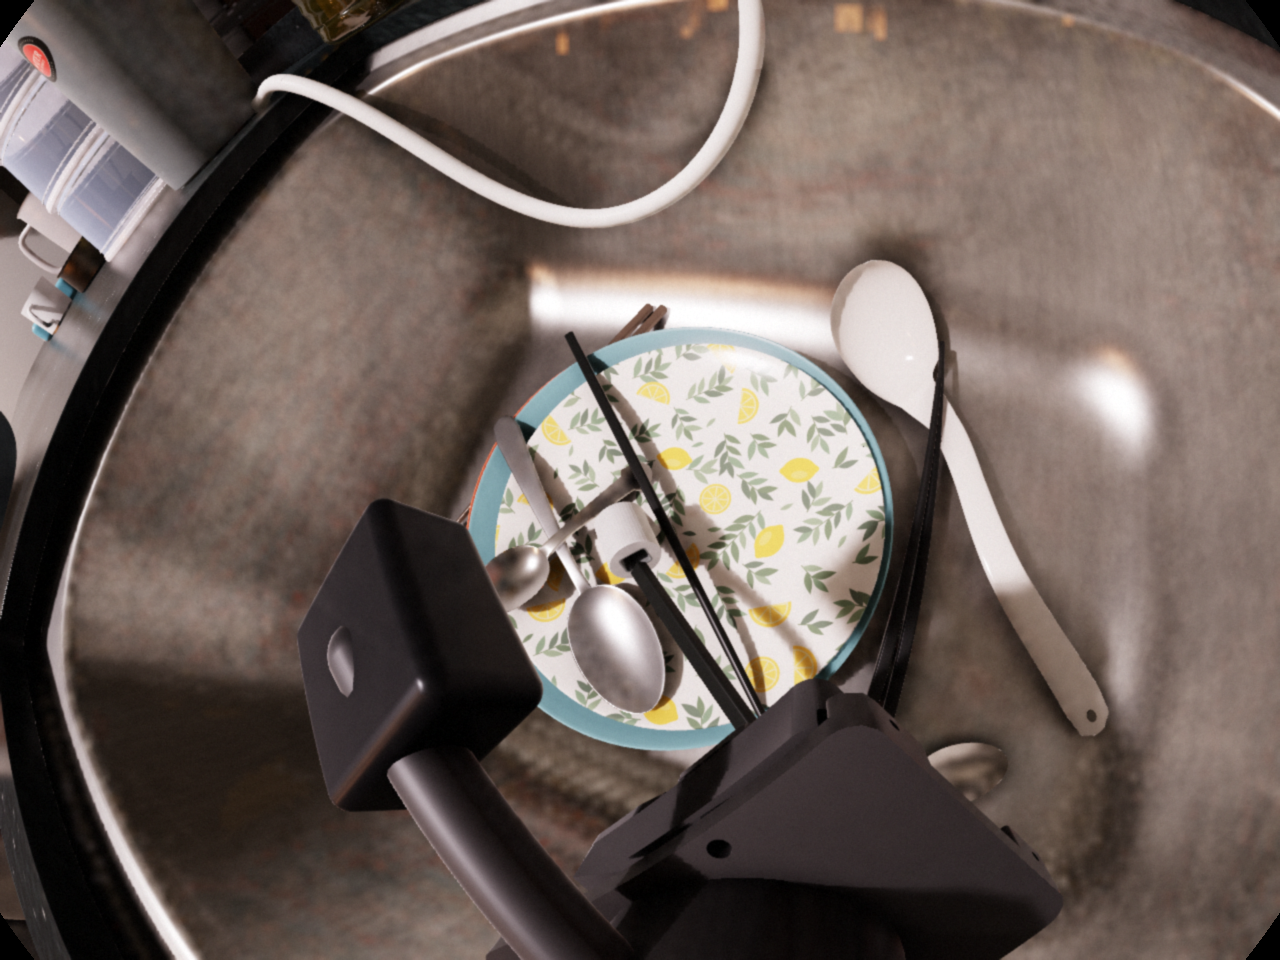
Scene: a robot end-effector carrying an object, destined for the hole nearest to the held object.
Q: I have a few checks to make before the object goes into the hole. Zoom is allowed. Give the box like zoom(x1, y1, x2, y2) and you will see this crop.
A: zoom(600, 530, 700, 630)
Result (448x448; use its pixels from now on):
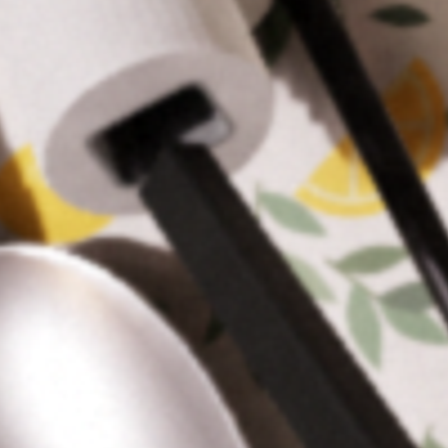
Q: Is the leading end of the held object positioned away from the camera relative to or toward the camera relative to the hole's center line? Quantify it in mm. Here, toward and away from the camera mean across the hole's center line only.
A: 0.7 mm away
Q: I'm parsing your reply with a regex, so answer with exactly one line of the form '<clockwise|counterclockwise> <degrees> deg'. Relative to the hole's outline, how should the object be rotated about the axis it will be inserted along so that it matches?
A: clockwise 39 deg
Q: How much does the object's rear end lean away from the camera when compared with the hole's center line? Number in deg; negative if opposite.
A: -1
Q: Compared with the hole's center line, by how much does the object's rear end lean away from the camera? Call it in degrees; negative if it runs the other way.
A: -1
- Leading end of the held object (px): (169, 166)
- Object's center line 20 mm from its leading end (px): (270, 316)
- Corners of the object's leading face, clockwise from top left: (161, 137), (207, 138), (176, 194), (131, 194)
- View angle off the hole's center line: 52°
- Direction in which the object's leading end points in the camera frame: [-0.45, -0.55, 0.70]
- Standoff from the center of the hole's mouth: 3.1 mm
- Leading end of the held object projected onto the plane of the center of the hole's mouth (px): (158, 141)
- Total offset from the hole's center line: 0.8 mm
